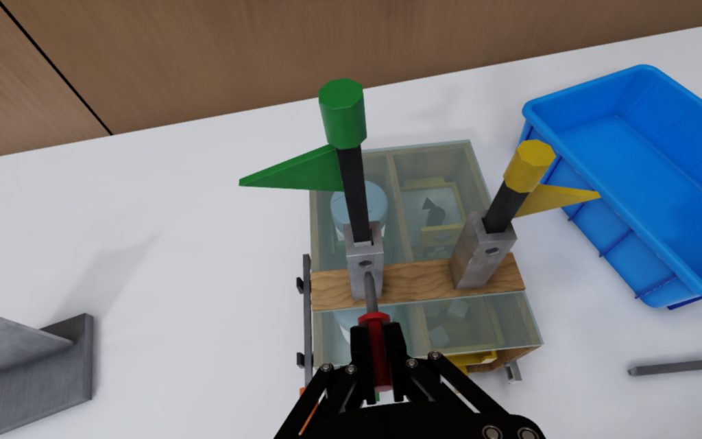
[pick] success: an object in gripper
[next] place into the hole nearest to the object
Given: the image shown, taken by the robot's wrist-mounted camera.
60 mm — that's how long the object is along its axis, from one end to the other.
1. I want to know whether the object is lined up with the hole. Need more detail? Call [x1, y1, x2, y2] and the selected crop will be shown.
[320, 240, 420, 340]
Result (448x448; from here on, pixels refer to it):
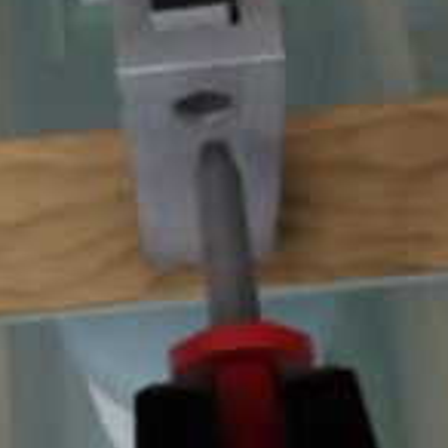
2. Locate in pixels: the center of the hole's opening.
[203, 107]
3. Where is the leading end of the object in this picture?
[213, 144]
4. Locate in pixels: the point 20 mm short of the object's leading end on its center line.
[231, 294]
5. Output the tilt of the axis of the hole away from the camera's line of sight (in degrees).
65
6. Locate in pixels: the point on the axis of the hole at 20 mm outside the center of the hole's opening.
[221, 264]
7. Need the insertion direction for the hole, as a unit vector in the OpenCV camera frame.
[-0.08, -0.84, 0.53]
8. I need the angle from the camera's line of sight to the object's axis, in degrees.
60
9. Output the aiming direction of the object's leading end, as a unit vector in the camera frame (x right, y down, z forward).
[-0.08, -0.77, 0.63]
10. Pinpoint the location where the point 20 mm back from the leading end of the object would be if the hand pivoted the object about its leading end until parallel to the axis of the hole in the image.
[232, 302]
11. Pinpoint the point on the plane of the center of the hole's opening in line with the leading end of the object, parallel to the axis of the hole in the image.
[210, 120]
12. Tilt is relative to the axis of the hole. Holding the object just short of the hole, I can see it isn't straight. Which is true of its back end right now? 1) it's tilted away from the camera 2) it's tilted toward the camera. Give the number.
2
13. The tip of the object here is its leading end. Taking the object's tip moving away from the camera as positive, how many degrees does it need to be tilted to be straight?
-7°
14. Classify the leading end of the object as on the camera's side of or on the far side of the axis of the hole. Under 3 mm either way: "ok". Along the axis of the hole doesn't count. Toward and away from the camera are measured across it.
Far side
